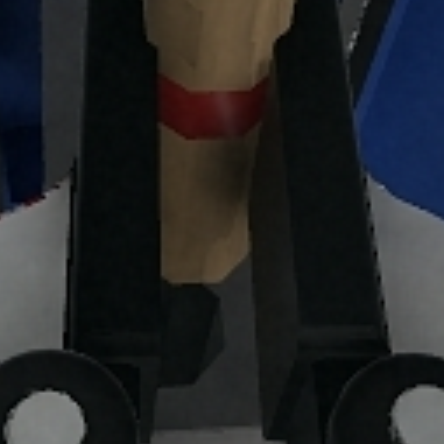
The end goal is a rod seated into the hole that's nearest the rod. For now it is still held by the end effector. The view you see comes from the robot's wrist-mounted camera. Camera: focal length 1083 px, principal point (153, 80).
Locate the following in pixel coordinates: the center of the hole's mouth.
(159, 325)
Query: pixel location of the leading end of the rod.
(189, 239)
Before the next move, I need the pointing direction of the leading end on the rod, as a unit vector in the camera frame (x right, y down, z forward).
[-0.04, 0.70, 0.71]
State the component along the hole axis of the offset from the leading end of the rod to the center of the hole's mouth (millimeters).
13.4 mm
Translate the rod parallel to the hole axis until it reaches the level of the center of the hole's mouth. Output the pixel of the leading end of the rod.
(178, 293)
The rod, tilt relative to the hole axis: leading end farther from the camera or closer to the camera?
closer
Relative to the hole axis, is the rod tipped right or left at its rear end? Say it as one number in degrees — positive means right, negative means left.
-3.0
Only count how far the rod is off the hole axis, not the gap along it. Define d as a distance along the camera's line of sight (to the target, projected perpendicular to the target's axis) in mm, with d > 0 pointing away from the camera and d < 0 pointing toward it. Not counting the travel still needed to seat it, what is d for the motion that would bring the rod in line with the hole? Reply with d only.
-4.3
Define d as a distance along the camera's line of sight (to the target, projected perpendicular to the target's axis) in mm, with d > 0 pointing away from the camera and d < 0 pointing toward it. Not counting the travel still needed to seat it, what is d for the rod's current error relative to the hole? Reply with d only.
4.3
